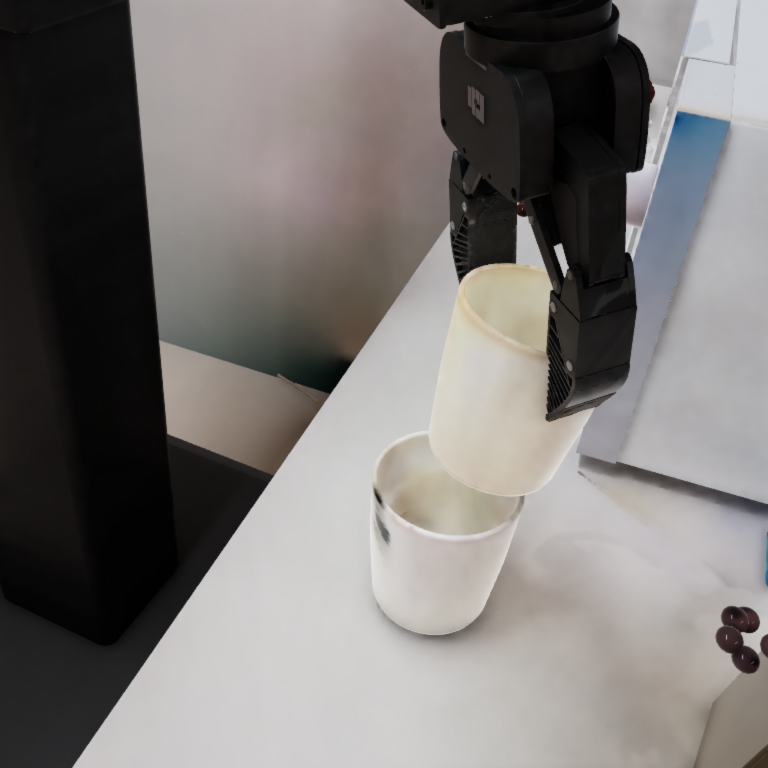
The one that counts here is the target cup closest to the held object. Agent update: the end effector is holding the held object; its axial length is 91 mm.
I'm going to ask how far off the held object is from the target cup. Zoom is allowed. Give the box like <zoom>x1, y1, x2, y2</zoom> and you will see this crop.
<zoom>320, 270, 650, 600</zoom>
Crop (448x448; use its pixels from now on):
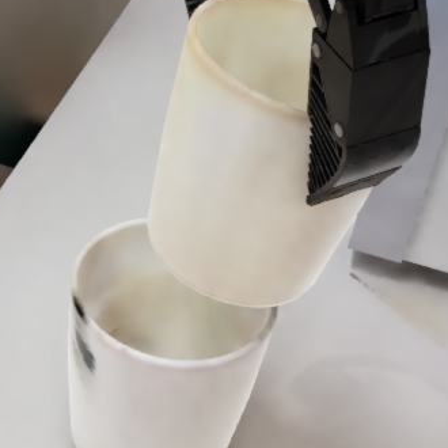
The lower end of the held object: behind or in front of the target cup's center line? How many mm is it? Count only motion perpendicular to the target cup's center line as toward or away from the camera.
behind, 7.5 mm
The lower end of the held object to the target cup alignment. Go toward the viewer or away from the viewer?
toward
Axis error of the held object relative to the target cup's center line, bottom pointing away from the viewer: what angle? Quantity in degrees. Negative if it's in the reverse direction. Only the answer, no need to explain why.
-4
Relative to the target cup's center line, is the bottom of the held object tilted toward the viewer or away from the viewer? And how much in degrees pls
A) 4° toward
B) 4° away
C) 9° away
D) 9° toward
A
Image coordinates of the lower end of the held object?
(230, 250)
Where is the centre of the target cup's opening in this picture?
(174, 285)
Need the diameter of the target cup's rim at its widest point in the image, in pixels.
197 px
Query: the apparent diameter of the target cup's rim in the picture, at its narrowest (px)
136 px
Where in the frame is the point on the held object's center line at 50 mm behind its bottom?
(269, 146)
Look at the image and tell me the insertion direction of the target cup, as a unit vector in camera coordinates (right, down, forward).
[-0.08, 0.78, 0.62]
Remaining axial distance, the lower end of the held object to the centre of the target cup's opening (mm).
17.3 mm
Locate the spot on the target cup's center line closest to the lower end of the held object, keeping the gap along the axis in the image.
(180, 253)
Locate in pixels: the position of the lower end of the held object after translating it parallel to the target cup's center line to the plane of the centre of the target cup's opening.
(223, 282)
